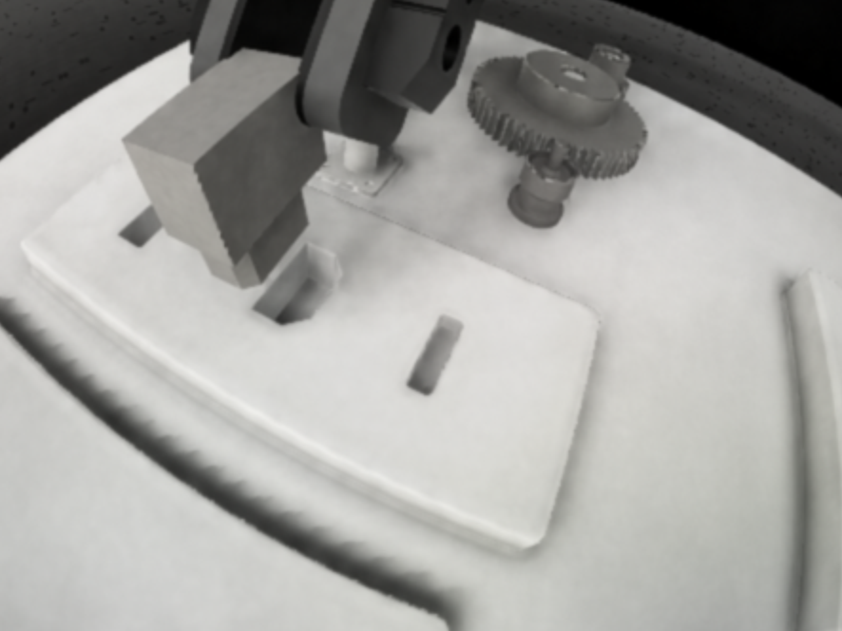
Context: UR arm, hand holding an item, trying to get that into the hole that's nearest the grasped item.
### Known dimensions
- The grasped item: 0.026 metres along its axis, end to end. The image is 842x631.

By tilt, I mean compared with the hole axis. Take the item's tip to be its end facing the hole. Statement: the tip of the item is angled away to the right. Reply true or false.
true

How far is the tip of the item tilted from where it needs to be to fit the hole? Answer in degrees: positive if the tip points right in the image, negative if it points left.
+9°

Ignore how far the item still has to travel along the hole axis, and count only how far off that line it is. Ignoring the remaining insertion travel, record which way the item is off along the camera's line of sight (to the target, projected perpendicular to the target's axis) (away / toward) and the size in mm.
Toward, 4.9 mm

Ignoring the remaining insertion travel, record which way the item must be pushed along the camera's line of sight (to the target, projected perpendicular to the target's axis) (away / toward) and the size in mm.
Away, 4.9 mm

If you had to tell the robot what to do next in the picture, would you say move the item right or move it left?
I'd say move it right.

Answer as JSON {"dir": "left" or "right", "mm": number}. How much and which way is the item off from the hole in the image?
{"dir": "left", "mm": 5.9}
